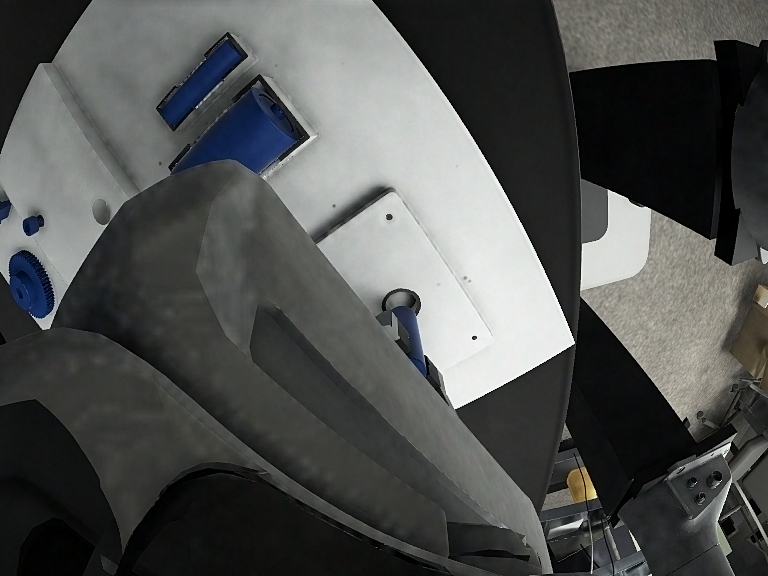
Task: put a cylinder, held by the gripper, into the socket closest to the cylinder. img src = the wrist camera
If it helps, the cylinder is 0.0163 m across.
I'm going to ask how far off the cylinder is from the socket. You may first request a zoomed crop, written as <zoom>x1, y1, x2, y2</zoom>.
<zoom>360, 260, 460, 360</zoom>
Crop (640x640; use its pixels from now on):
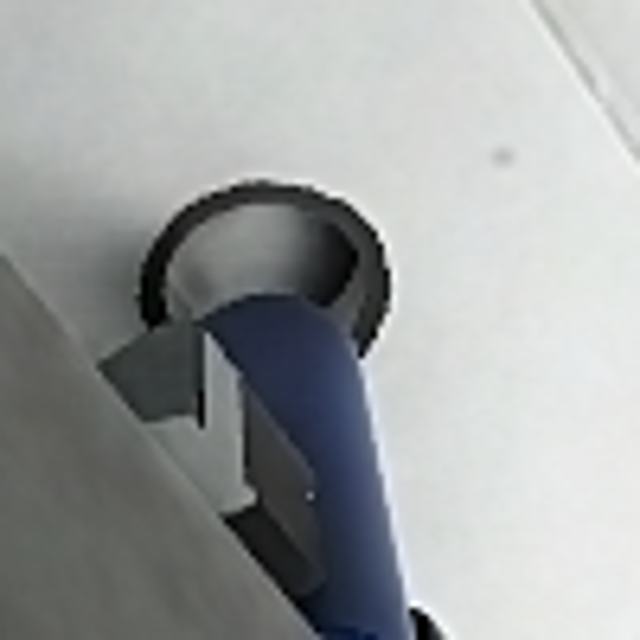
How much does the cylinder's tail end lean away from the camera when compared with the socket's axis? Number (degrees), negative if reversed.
-5
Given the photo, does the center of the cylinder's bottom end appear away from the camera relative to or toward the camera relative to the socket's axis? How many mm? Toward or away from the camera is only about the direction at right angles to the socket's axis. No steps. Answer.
away, 5 mm
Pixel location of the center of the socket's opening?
(265,292)
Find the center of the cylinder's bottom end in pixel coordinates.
(266,376)
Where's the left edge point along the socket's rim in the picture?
(163,301)
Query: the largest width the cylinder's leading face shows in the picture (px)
190 px
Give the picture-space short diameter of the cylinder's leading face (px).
166 px
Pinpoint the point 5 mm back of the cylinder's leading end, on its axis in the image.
(269,403)
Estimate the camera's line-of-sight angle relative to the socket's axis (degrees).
31°
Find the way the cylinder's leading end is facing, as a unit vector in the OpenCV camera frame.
[-0.01, -0.39, 0.92]
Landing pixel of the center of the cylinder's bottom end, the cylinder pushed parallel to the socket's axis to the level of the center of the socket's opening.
(263,338)
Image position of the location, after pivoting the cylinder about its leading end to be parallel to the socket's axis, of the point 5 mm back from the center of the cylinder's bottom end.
(269,408)
